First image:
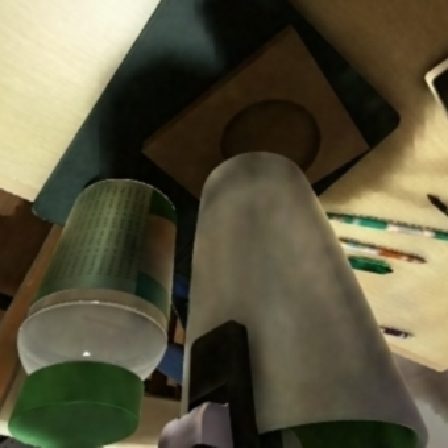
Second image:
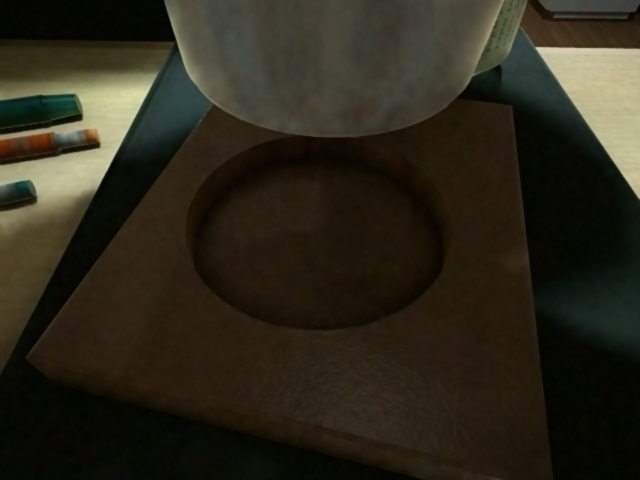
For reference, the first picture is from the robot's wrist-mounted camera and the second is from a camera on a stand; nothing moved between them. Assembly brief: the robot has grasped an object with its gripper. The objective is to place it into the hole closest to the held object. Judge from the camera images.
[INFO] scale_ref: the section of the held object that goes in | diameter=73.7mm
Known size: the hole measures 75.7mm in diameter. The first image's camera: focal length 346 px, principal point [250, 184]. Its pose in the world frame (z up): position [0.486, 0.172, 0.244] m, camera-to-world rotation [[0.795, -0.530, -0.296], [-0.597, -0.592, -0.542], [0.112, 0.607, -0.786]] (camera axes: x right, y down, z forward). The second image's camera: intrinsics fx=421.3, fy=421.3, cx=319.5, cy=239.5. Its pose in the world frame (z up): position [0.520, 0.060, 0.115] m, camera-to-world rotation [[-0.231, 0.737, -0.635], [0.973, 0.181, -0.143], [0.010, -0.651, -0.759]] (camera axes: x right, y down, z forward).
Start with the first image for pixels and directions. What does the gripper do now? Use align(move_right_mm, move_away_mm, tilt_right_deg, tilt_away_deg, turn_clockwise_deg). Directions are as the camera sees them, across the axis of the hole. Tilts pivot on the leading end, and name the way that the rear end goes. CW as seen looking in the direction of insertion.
align(18.9, -12.0, 0, 1, 0)
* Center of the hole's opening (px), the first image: [270, 147]
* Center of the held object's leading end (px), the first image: [254, 194]
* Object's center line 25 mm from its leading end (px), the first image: [259, 218]
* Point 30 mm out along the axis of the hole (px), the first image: [277, 170]
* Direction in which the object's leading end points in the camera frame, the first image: [-0.10, -0.60, 0.80]
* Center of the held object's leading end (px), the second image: [328, 60]
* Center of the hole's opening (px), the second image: [318, 212]
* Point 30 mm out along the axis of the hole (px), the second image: [319, 122]
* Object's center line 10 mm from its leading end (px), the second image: [329, 20]
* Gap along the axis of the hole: 34.1 mm
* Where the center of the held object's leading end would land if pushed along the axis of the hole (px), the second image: [325, 163]
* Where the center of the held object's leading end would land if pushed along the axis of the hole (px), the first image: [249, 166]
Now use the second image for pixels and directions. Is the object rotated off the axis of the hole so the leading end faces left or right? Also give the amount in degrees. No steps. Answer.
1 degree left
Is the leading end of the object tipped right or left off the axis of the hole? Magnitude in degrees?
1 degree left
